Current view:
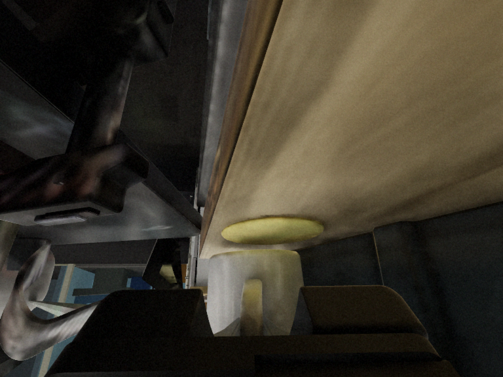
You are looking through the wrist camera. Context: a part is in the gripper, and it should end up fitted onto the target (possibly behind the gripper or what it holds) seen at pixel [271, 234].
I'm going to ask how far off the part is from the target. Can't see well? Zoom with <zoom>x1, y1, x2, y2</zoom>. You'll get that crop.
<zoom>170, 180, 360, 370</zoom>
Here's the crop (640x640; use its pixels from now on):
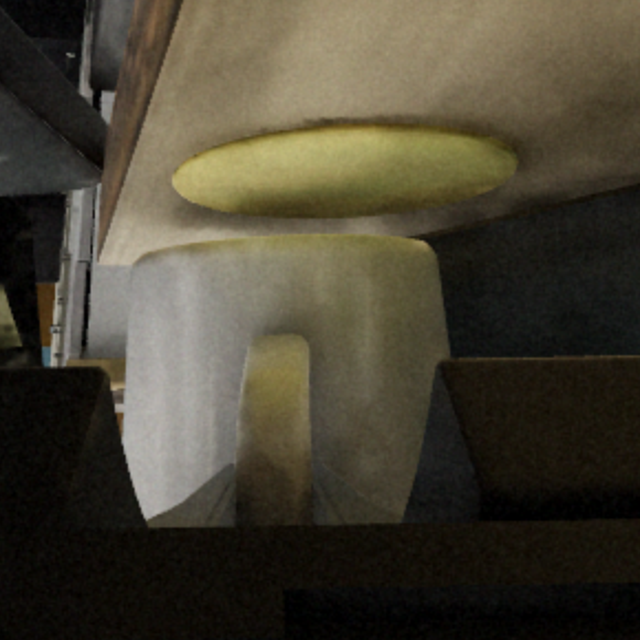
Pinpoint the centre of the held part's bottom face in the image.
(283, 251)
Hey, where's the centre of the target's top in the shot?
(342, 183)
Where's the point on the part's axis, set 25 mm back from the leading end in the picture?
(288, 361)
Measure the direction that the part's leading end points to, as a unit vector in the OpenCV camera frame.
[-0.04, -0.93, 0.36]
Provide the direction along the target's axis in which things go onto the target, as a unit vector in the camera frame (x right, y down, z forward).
[-0.04, -0.91, 0.42]
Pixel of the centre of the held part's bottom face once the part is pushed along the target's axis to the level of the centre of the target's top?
(281, 217)
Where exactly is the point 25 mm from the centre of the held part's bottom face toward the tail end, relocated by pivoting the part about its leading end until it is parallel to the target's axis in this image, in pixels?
(287, 360)
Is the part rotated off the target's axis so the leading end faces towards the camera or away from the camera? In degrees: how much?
4° towards
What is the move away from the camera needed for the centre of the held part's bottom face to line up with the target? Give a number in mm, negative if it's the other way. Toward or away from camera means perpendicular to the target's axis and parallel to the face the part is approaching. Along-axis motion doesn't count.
-30.9
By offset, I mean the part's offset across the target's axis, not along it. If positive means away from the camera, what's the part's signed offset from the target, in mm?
+30.9 mm
